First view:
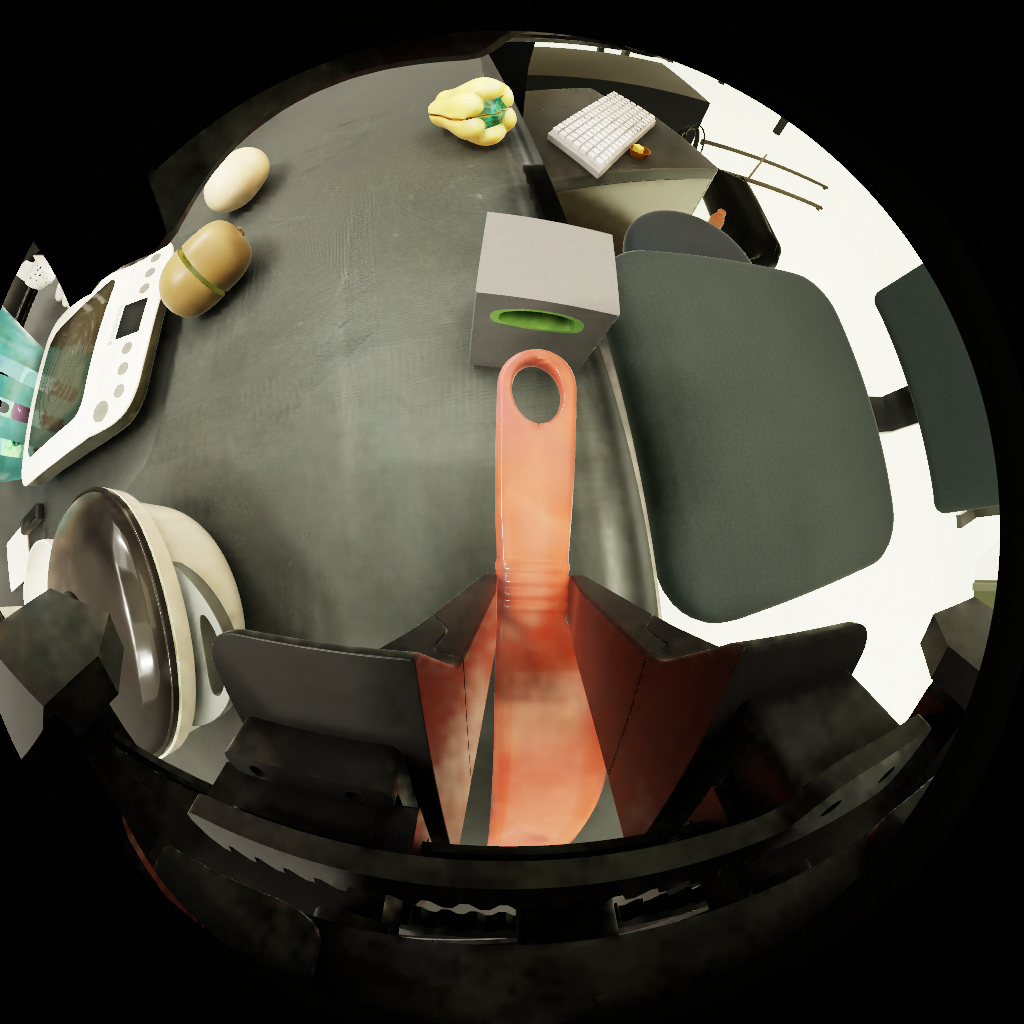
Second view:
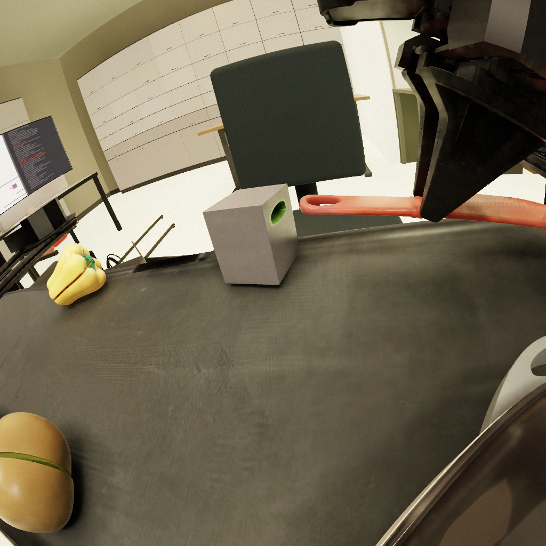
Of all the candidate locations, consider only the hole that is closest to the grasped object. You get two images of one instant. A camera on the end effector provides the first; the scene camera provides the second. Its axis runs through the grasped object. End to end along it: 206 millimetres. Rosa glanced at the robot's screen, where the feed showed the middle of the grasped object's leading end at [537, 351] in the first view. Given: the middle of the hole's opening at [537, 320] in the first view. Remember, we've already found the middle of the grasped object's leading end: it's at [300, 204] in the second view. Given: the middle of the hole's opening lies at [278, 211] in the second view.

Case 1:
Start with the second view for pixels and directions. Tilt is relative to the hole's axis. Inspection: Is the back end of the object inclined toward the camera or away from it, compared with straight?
The back end is inclined 5° away from the camera.
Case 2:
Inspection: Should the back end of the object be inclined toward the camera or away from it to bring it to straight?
The back end should be inclined 5° toward the camera.
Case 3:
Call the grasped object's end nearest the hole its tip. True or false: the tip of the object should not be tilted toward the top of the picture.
True
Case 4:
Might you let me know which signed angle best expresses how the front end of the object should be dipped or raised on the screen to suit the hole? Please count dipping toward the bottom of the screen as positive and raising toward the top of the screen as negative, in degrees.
+3°
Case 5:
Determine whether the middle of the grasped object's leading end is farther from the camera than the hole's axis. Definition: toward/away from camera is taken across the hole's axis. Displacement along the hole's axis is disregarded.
No
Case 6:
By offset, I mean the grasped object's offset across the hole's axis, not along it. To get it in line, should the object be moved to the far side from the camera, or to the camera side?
To the far side from the camera, 1.6 mm.
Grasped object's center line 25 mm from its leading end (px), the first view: [538, 428]
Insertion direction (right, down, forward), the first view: [0.06, -0.99, 0.09]
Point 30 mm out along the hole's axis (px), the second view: [326, 208]
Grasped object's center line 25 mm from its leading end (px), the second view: [342, 203]
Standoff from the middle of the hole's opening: 14.6 mm
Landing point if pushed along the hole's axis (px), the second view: [277, 206]
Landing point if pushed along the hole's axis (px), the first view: [538, 314]
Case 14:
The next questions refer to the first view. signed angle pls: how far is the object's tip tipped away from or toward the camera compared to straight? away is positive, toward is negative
-5°
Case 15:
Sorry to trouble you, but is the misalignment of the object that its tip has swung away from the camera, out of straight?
No
